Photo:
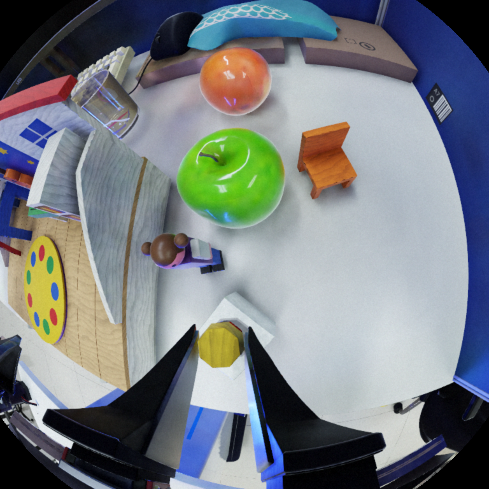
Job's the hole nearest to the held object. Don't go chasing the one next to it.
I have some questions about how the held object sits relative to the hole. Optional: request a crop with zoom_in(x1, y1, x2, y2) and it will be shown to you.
zoom_in(160, 260, 290, 390)
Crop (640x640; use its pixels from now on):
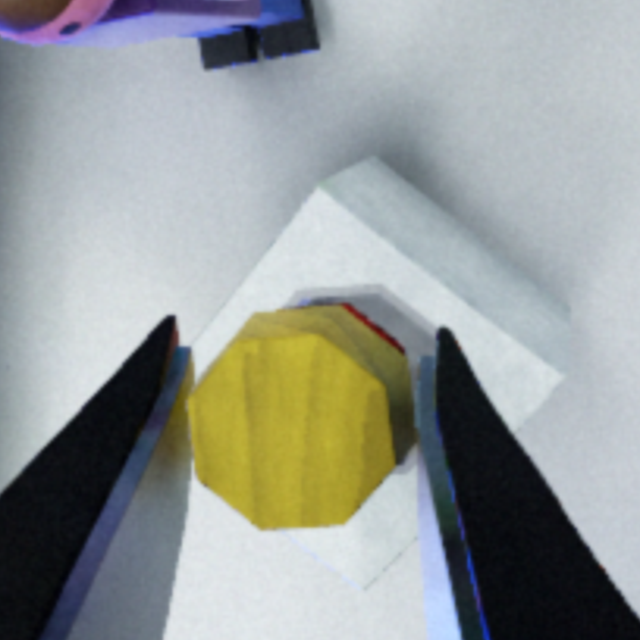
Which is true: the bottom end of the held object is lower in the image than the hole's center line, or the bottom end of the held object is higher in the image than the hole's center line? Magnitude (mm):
6.4 mm higher
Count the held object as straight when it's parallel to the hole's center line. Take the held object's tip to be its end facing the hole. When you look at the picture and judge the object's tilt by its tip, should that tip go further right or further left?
The tip should go further right.
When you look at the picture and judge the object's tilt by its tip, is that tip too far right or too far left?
The tip is too far left.
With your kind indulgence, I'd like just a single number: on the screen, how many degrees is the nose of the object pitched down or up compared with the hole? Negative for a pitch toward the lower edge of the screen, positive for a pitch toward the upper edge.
-12°
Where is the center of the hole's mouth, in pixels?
(352, 383)
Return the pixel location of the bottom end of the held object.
(323, 387)
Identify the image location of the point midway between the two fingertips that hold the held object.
(309, 349)
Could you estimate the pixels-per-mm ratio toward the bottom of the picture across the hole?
6.3
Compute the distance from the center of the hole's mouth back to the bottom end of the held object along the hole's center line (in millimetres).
20.6
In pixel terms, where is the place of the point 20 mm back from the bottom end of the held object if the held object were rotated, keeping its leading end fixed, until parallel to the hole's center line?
(277, 443)
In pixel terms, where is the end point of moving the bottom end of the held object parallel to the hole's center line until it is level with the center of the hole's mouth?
(358, 343)
